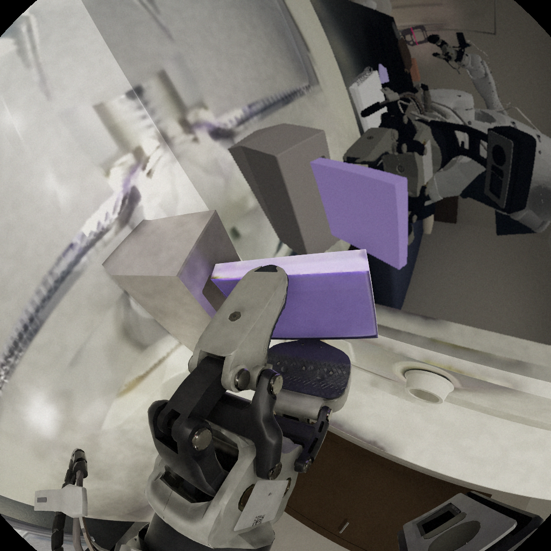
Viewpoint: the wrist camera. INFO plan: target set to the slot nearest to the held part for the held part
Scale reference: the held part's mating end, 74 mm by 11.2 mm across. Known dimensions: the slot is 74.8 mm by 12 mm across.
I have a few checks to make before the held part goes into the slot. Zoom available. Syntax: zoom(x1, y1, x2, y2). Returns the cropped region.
zoom(180, 170, 430, 420)
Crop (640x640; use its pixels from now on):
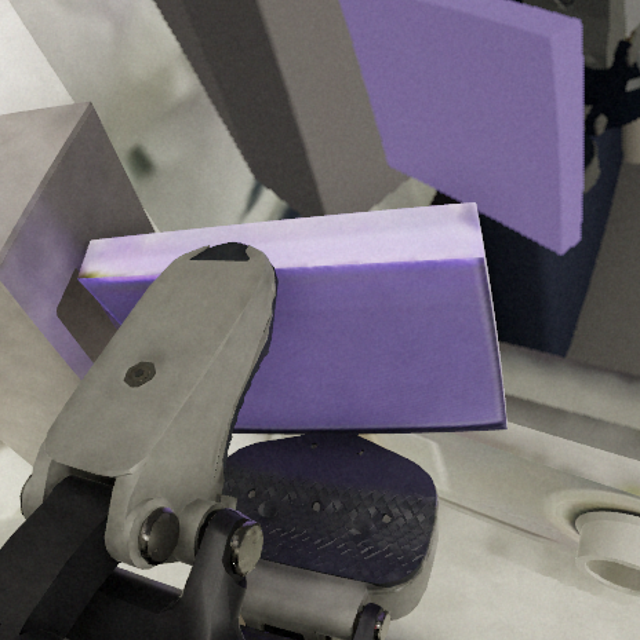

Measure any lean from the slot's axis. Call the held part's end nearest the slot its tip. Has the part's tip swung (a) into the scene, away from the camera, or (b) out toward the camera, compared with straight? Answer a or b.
a

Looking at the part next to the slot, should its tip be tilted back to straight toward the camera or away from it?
Its tip should be tilted back toward the camera.

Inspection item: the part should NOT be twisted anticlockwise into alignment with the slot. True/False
True

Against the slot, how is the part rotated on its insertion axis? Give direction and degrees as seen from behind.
Anticlockwise 2°

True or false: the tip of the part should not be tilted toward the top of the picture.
False

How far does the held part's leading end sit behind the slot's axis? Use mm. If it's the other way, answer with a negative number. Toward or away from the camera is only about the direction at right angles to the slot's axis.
1.7
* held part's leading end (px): (164, 351)
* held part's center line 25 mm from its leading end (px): (257, 349)
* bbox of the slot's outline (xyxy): [61, 268, 183, 462]
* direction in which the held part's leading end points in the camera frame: [-0.90, 0.08, 0.43]
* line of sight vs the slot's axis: 61 deg
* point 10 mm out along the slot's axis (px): (169, 386)
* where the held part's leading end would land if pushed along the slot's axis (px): (138, 349)
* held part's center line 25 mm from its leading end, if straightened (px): (261, 357)
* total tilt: 8 deg
